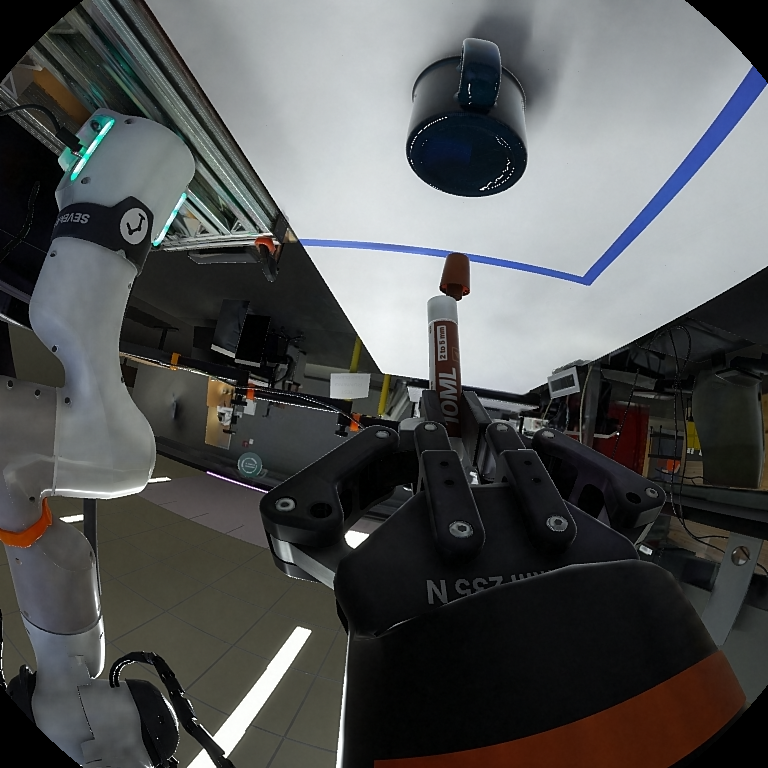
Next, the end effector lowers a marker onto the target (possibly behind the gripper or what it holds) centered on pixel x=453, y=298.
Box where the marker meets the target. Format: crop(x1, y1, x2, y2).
crop(390, 250, 490, 350)
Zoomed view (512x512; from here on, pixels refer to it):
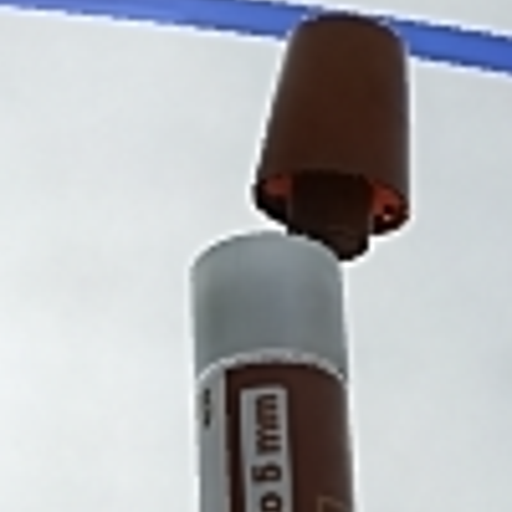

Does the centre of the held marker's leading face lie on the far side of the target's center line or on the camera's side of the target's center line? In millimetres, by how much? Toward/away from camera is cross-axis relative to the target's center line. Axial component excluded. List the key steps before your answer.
Leading end at (265, 272), target at (326, 246)
Gap along the axis ≈ 3.9 mm
Pushed straight on, it lands at (269, 242)
Its miss has a component of 2.8 px away from the camera
Scale that way ≈ 3.41 px/mm
Offset = 2.8 / 3.41 = 0.8 mm
=> Far side, 0.8 mm

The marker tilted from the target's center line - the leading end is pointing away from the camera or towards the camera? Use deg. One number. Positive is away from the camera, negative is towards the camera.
10

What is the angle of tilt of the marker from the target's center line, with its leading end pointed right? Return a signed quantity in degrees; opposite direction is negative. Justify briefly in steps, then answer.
Leading end at (265, 272)
20 mm back along its center line: (273, 422)
If it were straight, that would be at (244, 432)
The difference has a component of 27.5 px right
At about 8.85 px/mm, that's 27.5 / 8.85 = 3.1 mm
Its back end leans asin(3.1 / 20) = 9° that way, so its leading end points left
=> -9

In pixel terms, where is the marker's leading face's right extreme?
(340, 272)

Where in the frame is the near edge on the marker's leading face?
(267, 230)

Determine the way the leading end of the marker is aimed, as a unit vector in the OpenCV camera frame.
[0.03, -0.95, 0.32]
